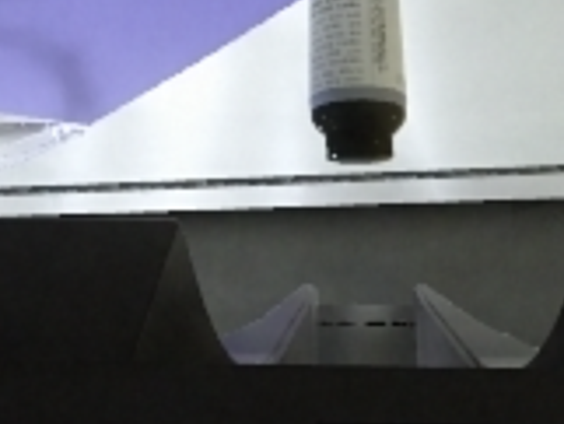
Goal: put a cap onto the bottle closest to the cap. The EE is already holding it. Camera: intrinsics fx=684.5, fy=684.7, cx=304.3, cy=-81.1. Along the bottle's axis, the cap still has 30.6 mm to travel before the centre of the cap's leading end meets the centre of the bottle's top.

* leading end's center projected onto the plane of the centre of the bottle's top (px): (360, 156)
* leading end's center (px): (365, 305)
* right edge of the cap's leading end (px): (415, 306)
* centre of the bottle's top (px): (360, 157)
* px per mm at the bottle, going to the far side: 0.8
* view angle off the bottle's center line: 79°
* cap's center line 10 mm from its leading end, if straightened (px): (367, 361)

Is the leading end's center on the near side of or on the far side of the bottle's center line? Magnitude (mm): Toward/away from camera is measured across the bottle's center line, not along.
Hard to tell from this view: somewhere between 8.0 mm to the near side and 10.0 mm to the far side. I'd look again from closer, or from another side.
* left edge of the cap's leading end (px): (315, 304)
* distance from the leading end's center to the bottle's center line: 1.6 mm
